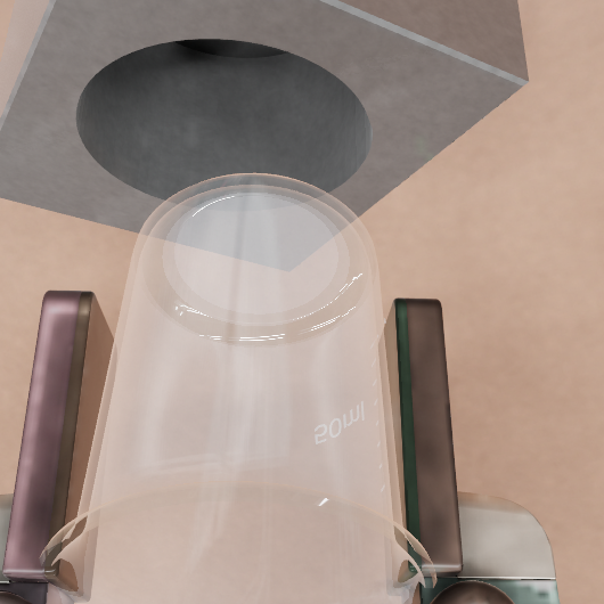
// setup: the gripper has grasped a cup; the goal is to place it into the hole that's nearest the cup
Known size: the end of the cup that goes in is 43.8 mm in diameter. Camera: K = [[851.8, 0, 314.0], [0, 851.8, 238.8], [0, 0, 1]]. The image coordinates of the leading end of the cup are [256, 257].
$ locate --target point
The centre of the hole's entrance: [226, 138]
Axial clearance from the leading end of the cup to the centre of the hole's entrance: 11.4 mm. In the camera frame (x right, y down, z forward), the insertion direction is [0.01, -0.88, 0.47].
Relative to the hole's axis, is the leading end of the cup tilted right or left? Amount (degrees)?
Right, 1°
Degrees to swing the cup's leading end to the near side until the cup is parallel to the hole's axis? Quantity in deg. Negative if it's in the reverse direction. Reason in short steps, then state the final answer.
If it were straight, the cup would be seen about 63° from end-on
It's seen about 44° from end-on
Its back end leans 63 - 44 = 19° to the near side, so its leading end points to the far side
Answer: +19
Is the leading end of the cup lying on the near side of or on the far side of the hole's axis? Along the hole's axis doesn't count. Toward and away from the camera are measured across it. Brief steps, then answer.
Leading end at [256, 257], hole at [226, 138]
Gap along the axis ≈ 11.4 mm
Pushed straight in, it lands at [259, 203]
Its miss has a component of 62.4 px to the far side
Scale that way ≈ 3.05 px/mm
Offset = 62.4 / 3.05 = 20.5 mm
Answer: Far side
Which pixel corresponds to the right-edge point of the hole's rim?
[370, 147]
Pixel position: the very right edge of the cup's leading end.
[369, 264]
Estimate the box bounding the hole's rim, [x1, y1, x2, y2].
[75, 38, 372, 211]
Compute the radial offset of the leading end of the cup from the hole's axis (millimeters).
21.5 mm
